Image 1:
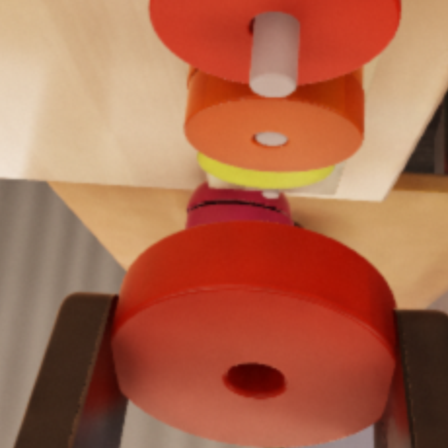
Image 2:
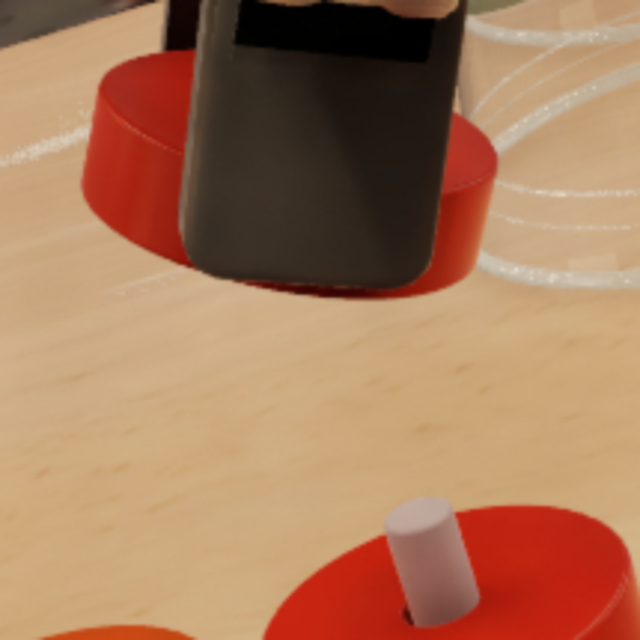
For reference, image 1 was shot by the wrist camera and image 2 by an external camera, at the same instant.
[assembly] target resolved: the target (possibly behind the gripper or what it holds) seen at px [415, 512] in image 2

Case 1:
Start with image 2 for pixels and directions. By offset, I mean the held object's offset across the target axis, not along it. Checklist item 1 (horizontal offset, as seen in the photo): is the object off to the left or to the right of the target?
Left
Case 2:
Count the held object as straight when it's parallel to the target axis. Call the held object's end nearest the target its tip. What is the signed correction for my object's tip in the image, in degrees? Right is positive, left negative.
27°
